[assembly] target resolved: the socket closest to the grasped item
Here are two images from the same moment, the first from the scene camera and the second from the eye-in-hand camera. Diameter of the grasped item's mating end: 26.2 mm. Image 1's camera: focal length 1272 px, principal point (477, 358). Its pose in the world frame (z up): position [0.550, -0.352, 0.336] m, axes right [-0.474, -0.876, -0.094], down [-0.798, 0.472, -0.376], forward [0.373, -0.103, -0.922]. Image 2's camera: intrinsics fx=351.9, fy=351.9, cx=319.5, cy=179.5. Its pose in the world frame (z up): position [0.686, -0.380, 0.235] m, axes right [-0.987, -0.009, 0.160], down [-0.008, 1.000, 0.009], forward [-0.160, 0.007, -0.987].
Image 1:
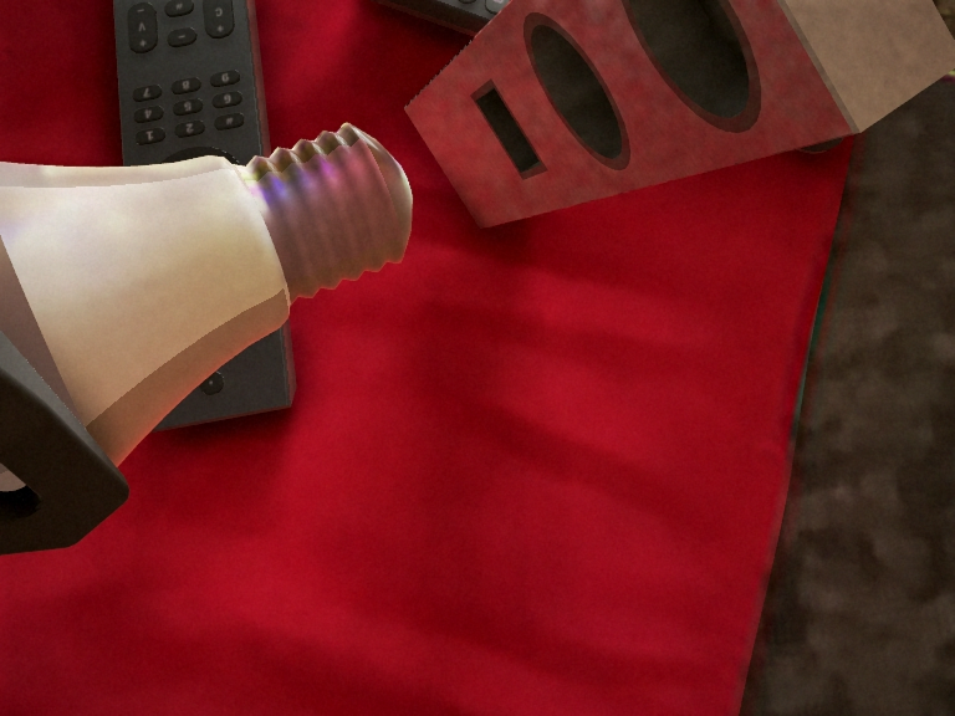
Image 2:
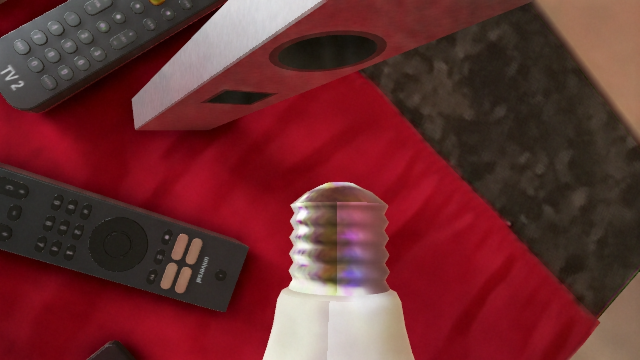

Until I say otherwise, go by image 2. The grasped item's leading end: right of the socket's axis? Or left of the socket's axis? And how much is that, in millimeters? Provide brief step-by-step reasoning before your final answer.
Leading end at (339, 184), socket at (327, 54)
Gap along the axis ≈ 37.0 mm
Pushed straight in, it lands at (326, 48)
Its miss has a component of 0.9 px left
Scale that way ≈ 3.6 px/mm
Offset = 0.9 / 3.6 = 0.2 mm
Final answer: Left, 0.2 mm
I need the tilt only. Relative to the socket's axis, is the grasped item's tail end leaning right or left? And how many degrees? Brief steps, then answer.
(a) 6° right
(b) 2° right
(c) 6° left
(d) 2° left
Leading end at (339, 184)
30 mm back along its center line: (338, 298)
If it were straight, that would be at (349, 292)
The difference has a component of 11.1 px left
At about 3.74 px/mm, that's 11.1 / 3.74 = 3.0 mm
Its tail end leans asin(3.0 / 30) = 6° that way, so its leading end points right
Final answer: c
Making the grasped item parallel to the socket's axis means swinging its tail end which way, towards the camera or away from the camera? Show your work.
If it were straight, the grasped item would be seen about 92° from end-on
It's seen about 82° from end-on
Its tail end leans 92 - 82 = 10° towards the camera, so its leading end points away from the camera
Final answer: Away
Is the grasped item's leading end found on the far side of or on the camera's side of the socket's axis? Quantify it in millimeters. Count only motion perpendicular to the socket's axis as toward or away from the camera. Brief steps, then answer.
Image 2: leading end at (339, 184), socket at (327, 54)
Image 1: leading end at (402, 182), socket at (575, 93)
Let g be the gap along the axis, d the offset away from image 2's camera, and s the offset to the right in image 2
s ≈ -0.3 mm
In image 2 it looks 33.6 mm out along the axis: 0.95 g + 0.31 d = 33.6
In image 1 it looks -3.4 mm across the axis (down is positive): 0.66 d + 0.75 s = -3.4
Solving: g = 36.9 mm, d = -4.8 mm
Final answer: Camera's side, 4.8 mm
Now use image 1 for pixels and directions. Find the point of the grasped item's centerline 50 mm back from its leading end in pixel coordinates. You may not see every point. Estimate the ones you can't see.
(133, 285)
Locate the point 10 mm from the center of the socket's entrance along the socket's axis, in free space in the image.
(531, 121)
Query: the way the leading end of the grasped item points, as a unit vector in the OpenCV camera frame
[0.89, -0.38, 0.24]
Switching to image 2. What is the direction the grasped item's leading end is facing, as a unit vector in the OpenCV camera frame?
[0.01, -0.99, 0.16]
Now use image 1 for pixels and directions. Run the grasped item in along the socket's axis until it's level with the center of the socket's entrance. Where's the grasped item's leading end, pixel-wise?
(570, 73)
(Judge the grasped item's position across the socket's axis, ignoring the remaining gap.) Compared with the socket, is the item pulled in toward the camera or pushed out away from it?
Pulled in
